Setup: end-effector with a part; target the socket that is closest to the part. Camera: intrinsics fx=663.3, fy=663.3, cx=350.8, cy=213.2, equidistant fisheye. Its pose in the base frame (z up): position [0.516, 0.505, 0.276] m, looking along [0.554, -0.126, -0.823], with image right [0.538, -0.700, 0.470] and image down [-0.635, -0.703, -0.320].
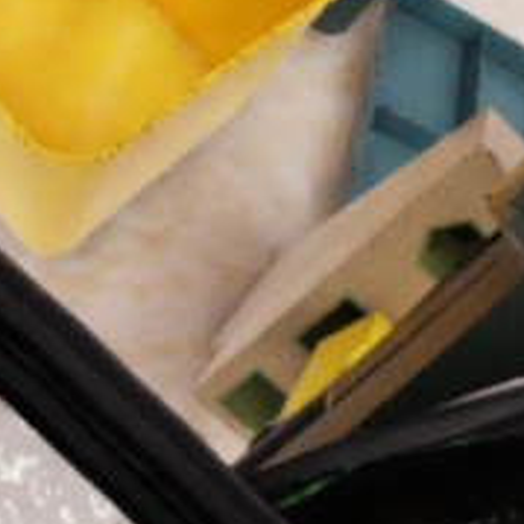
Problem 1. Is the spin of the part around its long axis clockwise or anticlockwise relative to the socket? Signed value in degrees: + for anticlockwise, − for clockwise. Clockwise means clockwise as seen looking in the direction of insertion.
-9

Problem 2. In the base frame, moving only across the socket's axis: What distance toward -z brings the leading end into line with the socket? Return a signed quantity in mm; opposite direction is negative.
+3.6

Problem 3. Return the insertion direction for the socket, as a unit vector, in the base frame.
[0.89, 0.00, -0.46]

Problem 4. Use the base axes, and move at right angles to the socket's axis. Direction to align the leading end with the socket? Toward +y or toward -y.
+y

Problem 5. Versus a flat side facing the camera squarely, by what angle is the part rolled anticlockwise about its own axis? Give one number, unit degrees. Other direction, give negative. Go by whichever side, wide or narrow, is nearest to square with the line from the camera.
-35

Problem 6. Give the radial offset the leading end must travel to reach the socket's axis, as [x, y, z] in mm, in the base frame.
[-1.9, 6.6, -3.6]

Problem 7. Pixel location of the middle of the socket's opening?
(347, 343)

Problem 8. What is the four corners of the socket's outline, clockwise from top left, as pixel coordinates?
(296, 339), (347, 297), (400, 346), (346, 384)

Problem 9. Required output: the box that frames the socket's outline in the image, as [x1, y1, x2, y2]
[296, 297, 400, 384]

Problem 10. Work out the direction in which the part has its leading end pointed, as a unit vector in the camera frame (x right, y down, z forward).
[0.25, -0.40, 0.88]

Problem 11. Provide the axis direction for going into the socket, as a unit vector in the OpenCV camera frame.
[0.26, -0.42, 0.87]

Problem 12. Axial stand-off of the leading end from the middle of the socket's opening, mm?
0.5 mm

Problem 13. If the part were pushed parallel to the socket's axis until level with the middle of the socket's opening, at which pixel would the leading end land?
(369, 350)
